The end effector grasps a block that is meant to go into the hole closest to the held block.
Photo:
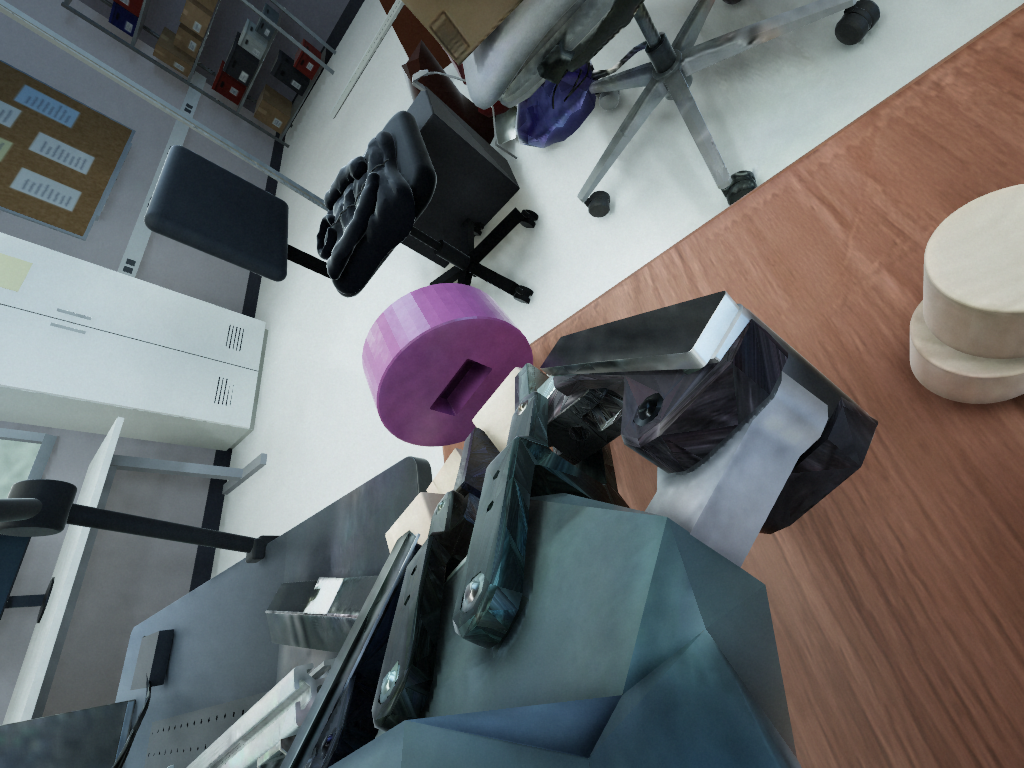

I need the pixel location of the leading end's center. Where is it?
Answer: (502, 395)
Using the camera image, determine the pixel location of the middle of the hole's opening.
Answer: (461, 388)
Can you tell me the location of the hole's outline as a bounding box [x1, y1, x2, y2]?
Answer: [429, 358, 492, 416]
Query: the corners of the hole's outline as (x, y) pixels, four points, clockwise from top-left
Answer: (467, 358), (492, 368), (455, 416), (429, 408)
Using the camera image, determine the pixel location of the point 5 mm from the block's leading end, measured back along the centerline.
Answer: (509, 403)
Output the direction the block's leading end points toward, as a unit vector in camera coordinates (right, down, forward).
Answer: [-0.60, -0.66, 0.45]
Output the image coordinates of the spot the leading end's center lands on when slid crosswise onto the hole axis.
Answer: (484, 429)
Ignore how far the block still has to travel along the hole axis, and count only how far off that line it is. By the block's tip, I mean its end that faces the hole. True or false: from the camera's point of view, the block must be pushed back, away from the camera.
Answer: True
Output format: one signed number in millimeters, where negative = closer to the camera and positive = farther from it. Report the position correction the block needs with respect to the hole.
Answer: 12.8
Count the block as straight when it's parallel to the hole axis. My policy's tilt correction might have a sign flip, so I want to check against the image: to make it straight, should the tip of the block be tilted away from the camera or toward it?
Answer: The tip should be tilted away from the camera.
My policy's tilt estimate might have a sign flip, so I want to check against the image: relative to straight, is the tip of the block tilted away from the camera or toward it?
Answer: The tip is tilted toward the camera.
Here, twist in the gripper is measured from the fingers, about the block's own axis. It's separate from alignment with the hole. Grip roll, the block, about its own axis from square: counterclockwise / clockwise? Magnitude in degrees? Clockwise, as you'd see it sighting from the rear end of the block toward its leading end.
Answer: 2° clockwise
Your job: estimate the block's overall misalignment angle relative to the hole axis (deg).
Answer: 15
